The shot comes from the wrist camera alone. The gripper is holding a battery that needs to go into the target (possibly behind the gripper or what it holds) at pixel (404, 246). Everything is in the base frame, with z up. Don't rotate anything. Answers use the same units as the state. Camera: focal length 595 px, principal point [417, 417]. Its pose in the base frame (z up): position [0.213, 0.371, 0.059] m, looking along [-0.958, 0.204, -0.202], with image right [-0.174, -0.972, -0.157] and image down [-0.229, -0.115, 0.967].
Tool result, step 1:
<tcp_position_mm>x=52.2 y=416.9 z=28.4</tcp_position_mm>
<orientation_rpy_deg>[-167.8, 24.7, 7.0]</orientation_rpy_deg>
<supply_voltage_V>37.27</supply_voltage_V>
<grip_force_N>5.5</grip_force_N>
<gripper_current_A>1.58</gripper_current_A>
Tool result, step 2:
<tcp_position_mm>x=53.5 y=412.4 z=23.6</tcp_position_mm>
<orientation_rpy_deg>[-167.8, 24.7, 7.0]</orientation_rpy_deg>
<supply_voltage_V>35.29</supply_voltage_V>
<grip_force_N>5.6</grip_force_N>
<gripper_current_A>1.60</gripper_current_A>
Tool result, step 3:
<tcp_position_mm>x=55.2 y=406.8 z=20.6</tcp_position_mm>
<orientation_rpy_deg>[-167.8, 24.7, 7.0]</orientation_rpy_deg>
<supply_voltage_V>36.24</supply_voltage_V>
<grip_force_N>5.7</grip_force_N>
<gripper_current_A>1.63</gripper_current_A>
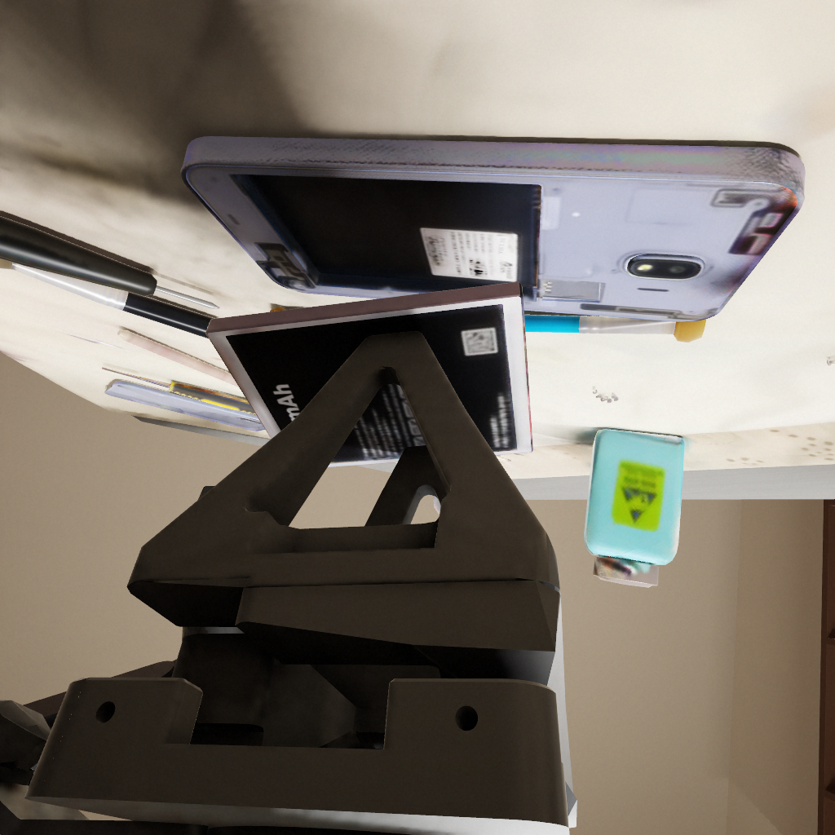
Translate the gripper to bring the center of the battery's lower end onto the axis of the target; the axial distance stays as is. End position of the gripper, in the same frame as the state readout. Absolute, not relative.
x=55.6 y=408.7 z=20.6
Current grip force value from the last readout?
5.7 N
